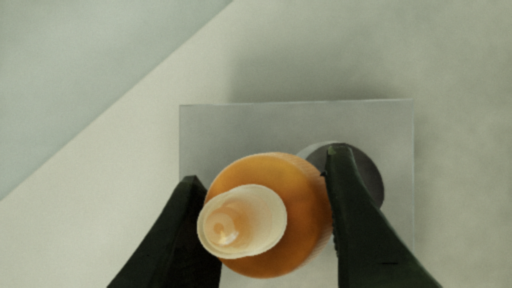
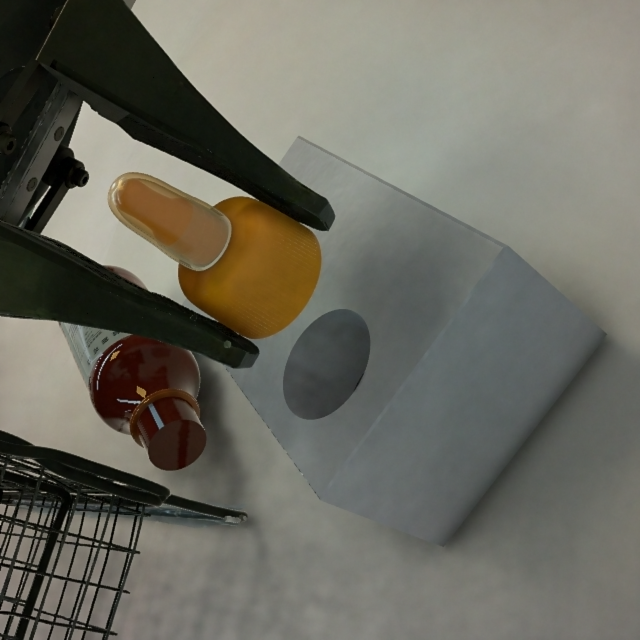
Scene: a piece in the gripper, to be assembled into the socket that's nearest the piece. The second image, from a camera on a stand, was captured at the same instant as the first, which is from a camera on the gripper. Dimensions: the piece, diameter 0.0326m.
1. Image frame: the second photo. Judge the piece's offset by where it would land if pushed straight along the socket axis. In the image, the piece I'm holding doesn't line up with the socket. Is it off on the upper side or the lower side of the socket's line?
upper

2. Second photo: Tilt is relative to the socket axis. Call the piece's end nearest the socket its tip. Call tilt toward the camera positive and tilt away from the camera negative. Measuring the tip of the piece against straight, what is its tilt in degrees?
-5°

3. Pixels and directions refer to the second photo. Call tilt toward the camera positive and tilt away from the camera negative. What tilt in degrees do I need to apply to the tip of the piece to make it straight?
+5°
